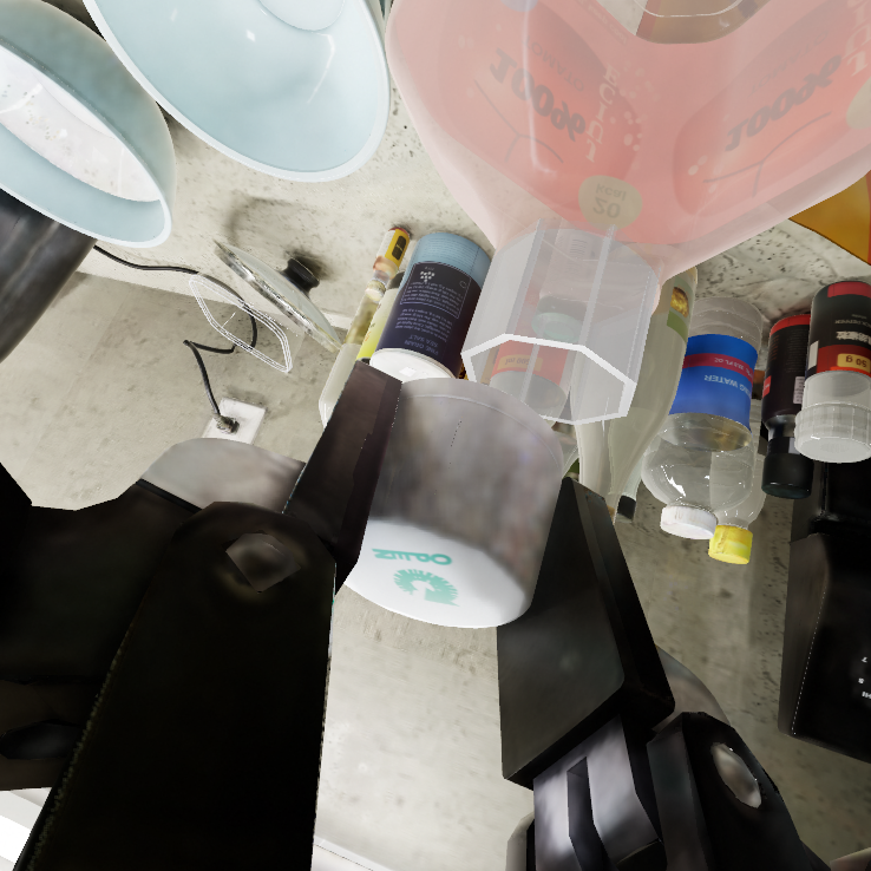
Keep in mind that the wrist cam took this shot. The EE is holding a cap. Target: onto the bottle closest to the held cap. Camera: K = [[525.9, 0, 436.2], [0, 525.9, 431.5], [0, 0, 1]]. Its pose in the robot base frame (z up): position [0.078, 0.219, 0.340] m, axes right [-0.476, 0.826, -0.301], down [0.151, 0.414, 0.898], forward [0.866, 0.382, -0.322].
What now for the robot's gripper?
Swing the cap's rear end 2 degrees to the left and 21 degrees further from the camera, pivoting on its leading end. Move the cap 9.6 mm to the right and 8.5 mm nearer to the camera. Then guide it straight on.
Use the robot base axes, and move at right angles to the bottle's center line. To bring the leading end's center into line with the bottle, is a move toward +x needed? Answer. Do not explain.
No
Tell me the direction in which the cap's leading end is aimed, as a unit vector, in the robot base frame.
[0.32, 0.15, -0.93]
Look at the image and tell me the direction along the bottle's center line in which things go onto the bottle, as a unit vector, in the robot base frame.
[0.00, 0.00, -1.00]
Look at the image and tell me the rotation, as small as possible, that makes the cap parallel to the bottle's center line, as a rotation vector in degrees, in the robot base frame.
[-9, 19, 0]
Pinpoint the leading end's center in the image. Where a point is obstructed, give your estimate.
(460, 451)
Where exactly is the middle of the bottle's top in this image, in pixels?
(544, 384)
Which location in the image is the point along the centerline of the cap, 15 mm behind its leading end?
(438, 529)
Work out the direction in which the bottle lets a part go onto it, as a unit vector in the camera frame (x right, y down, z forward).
[0.30, -0.90, 0.32]
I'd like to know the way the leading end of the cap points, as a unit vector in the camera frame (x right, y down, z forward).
[0.25, -0.73, 0.64]
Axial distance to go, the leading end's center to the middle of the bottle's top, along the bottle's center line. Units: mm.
11.4 mm
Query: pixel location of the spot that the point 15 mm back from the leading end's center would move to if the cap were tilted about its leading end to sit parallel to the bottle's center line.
(433, 540)
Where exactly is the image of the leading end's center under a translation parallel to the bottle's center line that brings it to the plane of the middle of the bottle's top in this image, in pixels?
(480, 390)
